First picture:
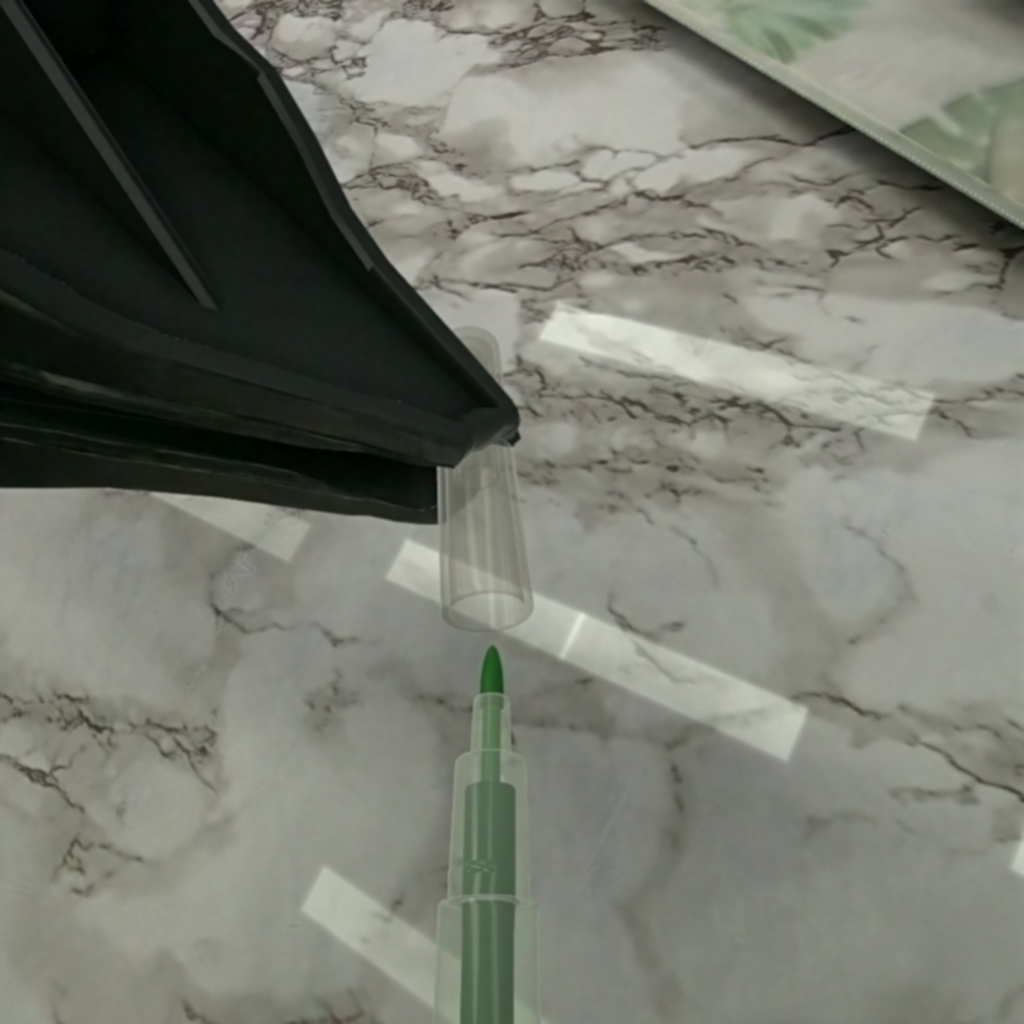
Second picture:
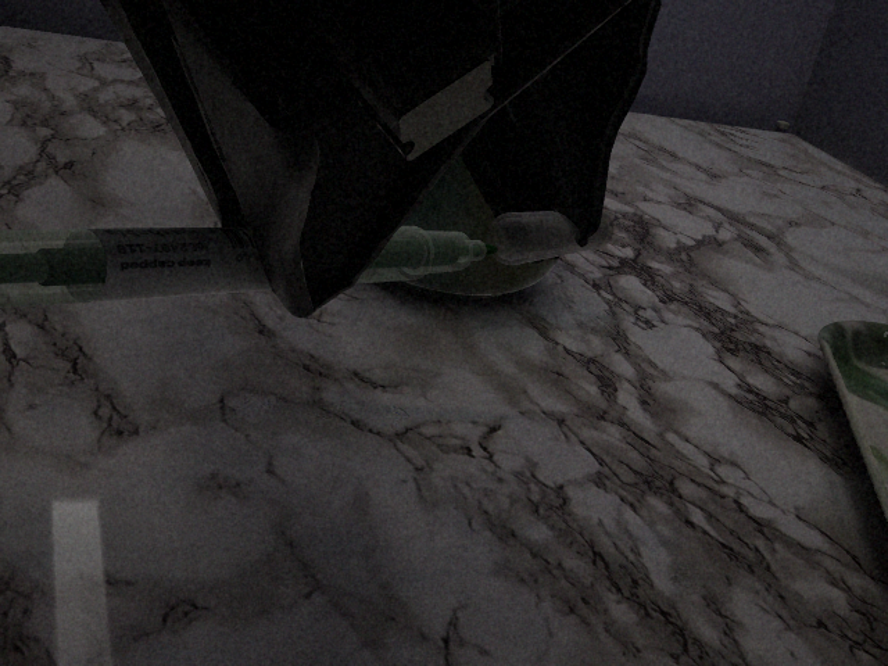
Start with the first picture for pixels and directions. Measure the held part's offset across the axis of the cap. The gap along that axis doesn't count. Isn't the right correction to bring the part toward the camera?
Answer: Yes
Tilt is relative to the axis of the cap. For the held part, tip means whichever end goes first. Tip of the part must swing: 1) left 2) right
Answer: 1
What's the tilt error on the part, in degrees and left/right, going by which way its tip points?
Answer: 5° right
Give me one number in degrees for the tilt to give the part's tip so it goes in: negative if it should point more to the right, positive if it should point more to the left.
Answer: +5°
